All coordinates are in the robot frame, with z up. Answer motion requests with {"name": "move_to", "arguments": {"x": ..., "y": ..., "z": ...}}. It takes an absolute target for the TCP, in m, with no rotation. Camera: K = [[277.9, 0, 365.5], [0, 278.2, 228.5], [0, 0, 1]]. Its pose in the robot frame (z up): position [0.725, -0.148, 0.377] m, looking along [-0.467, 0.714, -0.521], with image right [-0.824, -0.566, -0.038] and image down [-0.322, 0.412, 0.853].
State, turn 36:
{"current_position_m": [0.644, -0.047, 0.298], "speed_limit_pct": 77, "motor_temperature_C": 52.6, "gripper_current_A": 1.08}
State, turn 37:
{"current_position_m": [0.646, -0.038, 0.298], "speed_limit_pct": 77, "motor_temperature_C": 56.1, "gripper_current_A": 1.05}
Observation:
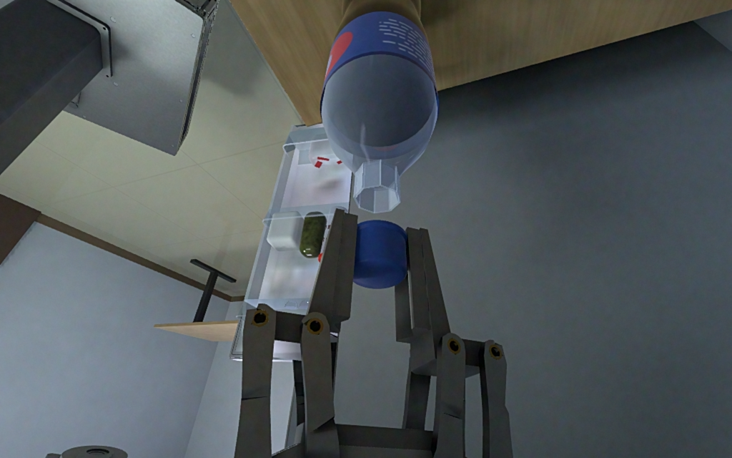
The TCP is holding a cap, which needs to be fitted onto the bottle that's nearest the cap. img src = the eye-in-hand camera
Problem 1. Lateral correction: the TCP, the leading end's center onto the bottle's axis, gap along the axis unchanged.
{"name": "move_to", "arguments": {"x": 0.649, "y": -0.041, "z": 0.298}}
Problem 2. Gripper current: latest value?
1.05 A
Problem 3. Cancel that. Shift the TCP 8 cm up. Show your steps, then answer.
Now at [0.646, -0.038, 0.298]
Move by [0.000, 0.000, 0.080]
x: 0.646 + 0.000 = 0.646
y: -0.038 + 0.000 = -0.038
z: 0.298 + 0.080 = 0.378
Answer: {"name": "move_to", "arguments": {"x": 0.646, "y": -0.038, "z": 0.378}}
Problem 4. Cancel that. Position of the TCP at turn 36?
[0.644, -0.047, 0.298]
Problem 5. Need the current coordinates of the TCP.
[0.646, -0.038, 0.298]
